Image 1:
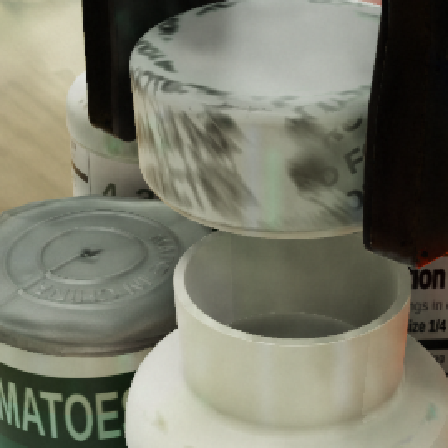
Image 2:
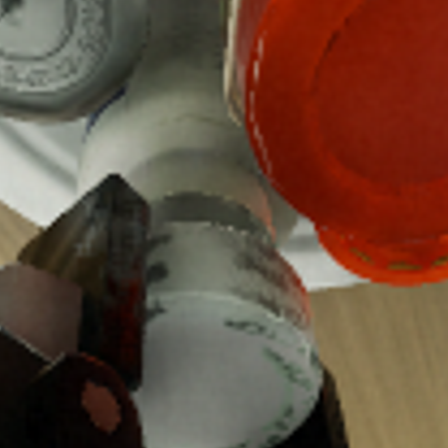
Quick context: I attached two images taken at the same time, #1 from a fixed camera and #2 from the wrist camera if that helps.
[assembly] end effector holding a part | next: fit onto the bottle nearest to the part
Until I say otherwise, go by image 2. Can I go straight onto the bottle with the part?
No. Move the part 2.8 mm farther from the camera. Then guide it straight on.

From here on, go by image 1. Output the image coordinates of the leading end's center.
(289, 167)

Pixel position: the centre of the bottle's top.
(291, 274)

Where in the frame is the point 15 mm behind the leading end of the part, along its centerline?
(288, 60)

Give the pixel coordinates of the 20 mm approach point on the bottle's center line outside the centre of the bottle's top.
(292, 137)

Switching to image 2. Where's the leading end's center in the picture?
(192, 310)

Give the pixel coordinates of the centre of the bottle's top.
(191, 265)

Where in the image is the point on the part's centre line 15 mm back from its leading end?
(191, 381)

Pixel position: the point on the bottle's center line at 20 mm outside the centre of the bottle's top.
(192, 346)

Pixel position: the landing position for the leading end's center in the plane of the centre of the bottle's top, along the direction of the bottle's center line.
(192, 253)

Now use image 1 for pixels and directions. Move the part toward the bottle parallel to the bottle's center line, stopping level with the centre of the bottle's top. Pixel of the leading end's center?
(289, 263)

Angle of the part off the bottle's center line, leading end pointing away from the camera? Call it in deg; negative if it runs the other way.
1

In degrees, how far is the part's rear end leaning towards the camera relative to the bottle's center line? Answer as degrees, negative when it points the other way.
1

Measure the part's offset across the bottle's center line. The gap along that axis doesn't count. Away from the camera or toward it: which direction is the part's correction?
Toward the camera.

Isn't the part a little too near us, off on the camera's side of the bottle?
No
